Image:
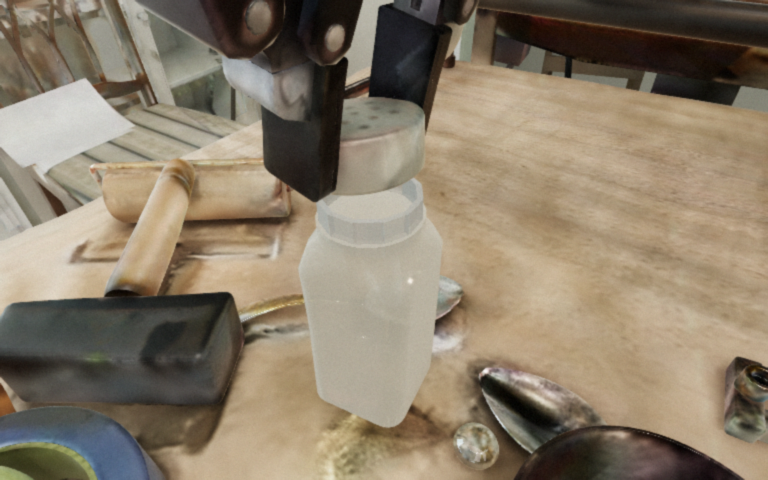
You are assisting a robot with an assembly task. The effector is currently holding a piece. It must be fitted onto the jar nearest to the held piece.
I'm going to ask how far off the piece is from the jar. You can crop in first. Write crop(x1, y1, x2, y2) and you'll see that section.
crop(250, 70, 450, 270)
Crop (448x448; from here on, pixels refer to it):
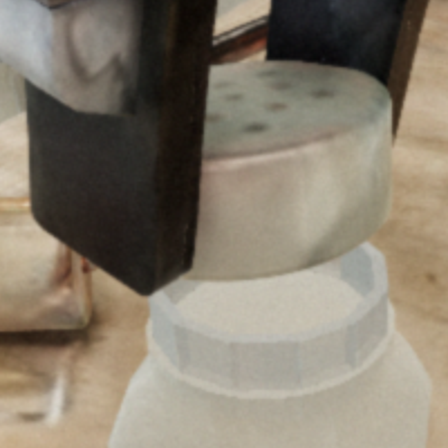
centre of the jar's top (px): (268,272)
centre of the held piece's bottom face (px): (247,214)
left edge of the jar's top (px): (146,277)
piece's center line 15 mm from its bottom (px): (236,107)
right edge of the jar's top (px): (388,267)
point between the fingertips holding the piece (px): (223,195)
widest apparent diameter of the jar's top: 240 px
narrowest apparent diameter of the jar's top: 129 px
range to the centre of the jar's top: 14.4 cm
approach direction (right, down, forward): [0.02, 0.78, 0.62]
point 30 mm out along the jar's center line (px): (259,71)
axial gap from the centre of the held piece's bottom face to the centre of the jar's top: 10.3 mm
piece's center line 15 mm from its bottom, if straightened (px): (242,110)
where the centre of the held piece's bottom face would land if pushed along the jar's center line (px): (251,277)
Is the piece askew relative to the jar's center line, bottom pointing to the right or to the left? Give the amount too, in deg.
right, 3.0°
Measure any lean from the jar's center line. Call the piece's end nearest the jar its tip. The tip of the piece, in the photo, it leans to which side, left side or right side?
right
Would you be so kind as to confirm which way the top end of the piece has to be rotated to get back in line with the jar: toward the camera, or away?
Toward
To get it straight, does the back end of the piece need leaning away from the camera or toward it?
Toward the camera
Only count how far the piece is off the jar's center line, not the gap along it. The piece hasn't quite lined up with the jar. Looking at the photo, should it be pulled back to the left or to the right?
It should be pulled back to the right.
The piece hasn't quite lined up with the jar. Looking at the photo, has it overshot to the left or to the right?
It has overshot to the left.
